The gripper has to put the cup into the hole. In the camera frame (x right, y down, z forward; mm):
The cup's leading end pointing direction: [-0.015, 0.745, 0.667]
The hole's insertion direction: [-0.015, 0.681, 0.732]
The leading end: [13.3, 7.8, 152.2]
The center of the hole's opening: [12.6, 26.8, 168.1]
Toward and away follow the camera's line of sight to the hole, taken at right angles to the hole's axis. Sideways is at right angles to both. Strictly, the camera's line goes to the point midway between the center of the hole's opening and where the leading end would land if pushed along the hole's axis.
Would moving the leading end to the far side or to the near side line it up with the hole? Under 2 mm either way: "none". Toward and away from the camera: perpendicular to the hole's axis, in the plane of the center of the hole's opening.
near side

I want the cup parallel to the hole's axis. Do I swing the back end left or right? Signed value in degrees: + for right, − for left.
1

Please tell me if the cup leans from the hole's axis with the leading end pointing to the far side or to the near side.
near side
